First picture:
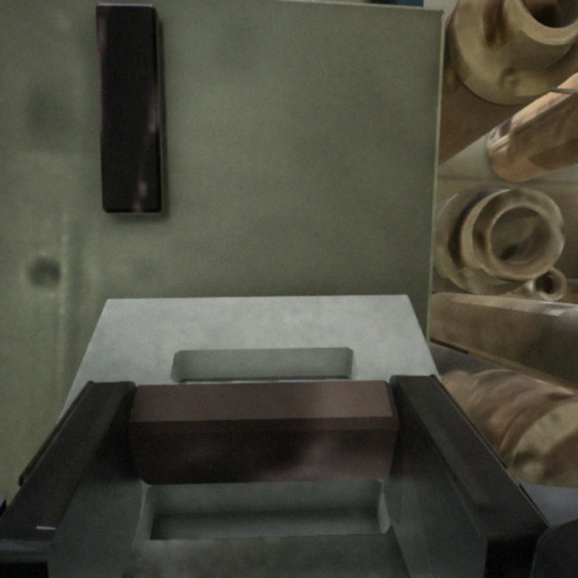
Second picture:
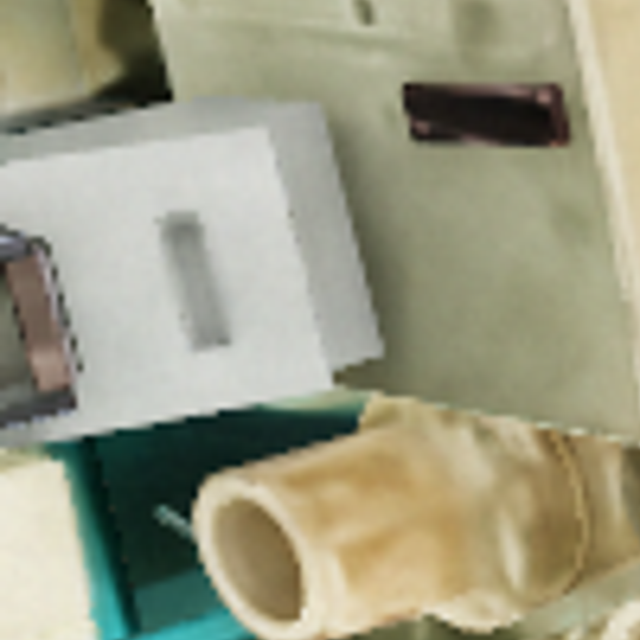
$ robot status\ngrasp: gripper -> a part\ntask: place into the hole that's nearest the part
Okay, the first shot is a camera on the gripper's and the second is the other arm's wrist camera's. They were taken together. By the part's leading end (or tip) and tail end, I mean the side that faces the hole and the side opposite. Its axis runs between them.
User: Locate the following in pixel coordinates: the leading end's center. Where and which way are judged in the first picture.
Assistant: (267,461)
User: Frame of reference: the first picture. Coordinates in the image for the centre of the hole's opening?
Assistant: (265,507)
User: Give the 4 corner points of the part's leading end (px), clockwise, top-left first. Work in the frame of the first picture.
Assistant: (148,440), (384,435), (393,483), (139,490)
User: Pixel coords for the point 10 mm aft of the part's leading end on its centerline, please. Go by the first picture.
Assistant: (266,419)
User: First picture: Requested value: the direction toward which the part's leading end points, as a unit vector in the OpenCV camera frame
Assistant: [-0.01, 0.79, 0.62]
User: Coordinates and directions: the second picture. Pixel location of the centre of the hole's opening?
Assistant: (42,307)
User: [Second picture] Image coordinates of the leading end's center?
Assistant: (43,315)
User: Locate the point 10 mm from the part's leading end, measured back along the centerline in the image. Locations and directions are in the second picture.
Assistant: (39,322)
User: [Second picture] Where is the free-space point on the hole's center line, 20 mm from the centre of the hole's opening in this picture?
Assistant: (40,320)
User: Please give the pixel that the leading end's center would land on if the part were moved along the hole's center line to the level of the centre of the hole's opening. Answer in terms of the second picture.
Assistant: (44,308)
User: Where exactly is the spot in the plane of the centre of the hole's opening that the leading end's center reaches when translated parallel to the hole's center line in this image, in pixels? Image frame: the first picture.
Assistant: (267,504)
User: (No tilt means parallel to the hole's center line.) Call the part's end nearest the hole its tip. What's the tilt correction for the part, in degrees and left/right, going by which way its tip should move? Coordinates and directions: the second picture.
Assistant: 5.0° left
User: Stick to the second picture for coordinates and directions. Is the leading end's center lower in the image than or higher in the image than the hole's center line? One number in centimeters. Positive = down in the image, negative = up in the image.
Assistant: 0.0
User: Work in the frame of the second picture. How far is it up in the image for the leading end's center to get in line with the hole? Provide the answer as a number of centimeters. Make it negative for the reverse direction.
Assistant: 0.0
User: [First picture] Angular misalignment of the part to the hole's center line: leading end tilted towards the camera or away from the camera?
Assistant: away
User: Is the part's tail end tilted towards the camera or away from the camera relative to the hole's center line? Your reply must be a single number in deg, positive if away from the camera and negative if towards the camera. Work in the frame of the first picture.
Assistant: -5.0
